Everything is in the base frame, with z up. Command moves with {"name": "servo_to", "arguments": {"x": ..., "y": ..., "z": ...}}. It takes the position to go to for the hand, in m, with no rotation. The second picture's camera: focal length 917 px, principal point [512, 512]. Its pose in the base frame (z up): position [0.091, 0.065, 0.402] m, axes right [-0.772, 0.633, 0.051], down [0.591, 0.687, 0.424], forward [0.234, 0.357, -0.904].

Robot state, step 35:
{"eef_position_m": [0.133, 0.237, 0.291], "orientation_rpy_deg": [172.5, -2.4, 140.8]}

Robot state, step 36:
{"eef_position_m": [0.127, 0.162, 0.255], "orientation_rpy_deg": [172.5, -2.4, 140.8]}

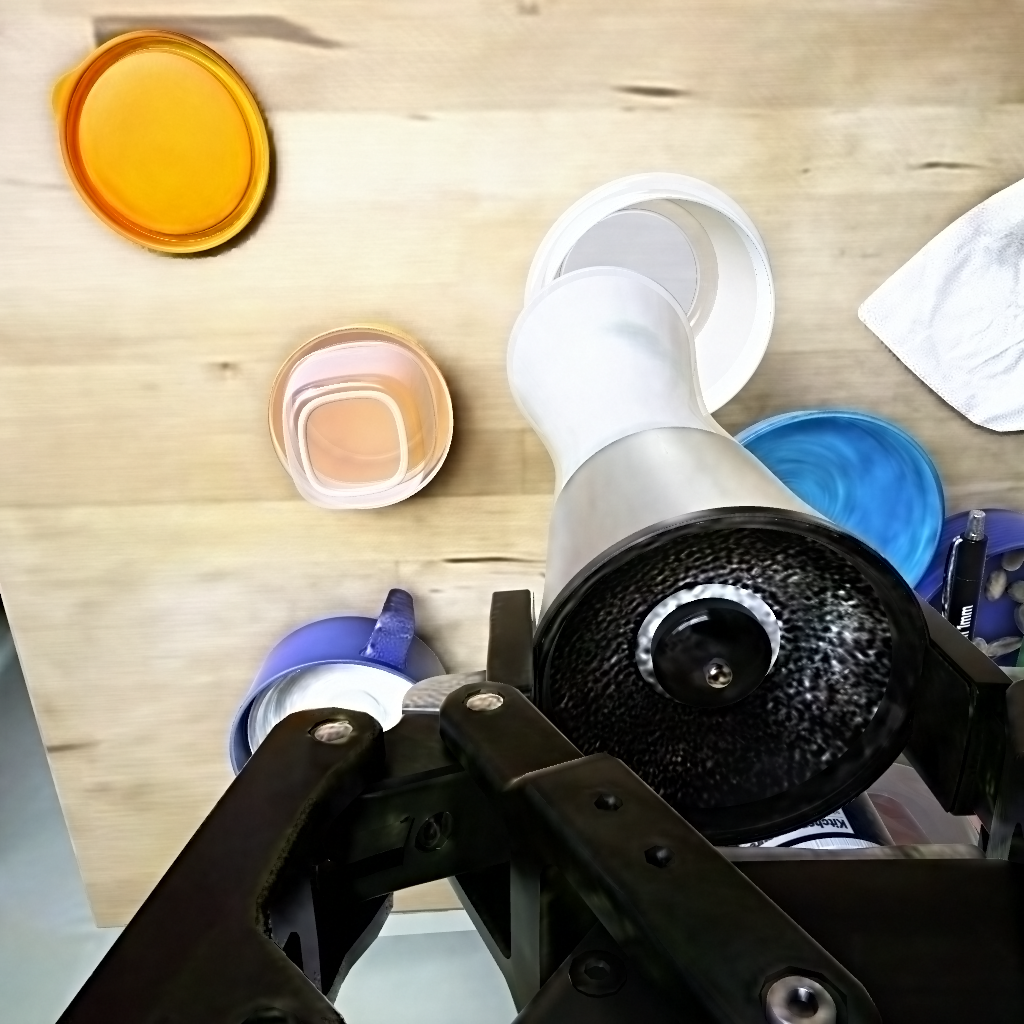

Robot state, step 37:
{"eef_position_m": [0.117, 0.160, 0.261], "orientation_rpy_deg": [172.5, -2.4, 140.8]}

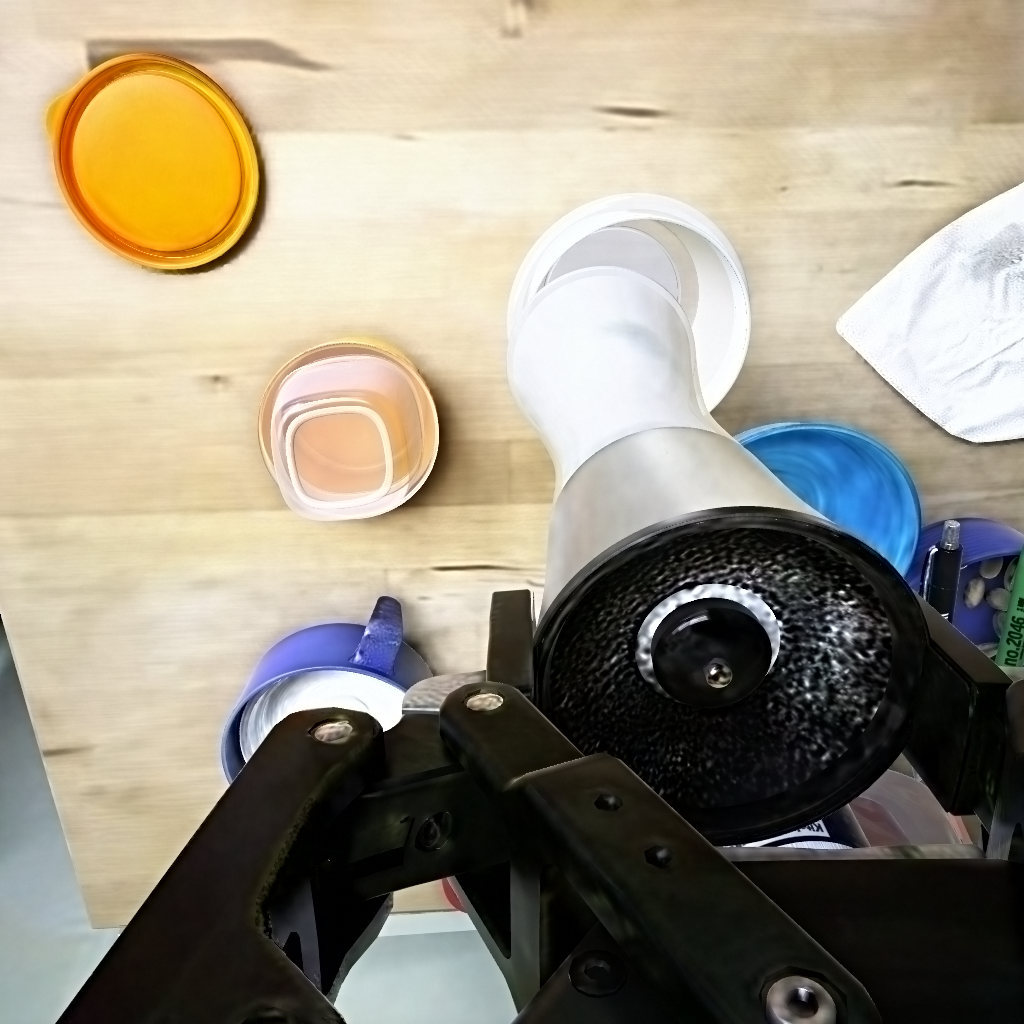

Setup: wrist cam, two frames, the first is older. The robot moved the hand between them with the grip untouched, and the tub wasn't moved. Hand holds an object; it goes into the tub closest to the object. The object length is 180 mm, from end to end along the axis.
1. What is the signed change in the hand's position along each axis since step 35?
[-0.016, -0.077, -0.030]
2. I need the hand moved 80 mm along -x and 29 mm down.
{"name": "servo_to", "arguments": {"x": 0.037, "y": 0.160, "z": 0.232}}
